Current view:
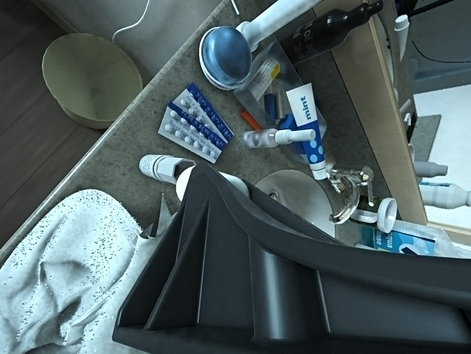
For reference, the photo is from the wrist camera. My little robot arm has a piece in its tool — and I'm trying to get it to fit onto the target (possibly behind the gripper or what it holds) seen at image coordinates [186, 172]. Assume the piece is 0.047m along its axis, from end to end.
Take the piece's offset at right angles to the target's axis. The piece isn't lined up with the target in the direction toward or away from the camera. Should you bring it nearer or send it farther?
Farther
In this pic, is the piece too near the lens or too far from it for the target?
Too near
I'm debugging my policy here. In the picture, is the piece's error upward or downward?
Downward
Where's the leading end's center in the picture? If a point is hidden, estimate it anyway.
[195, 185]
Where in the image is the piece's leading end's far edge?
[212, 189]
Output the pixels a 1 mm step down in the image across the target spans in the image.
1.2
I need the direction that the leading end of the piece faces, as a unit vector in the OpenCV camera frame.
[-0.56, -0.18, 0.81]
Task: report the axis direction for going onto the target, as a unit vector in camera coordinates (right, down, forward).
[-0.59, -0.10, 0.80]
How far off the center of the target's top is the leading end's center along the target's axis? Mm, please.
26 mm
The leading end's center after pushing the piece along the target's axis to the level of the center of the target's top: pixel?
[181, 181]
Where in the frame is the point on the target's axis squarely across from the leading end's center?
[200, 175]
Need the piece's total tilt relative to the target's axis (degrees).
5
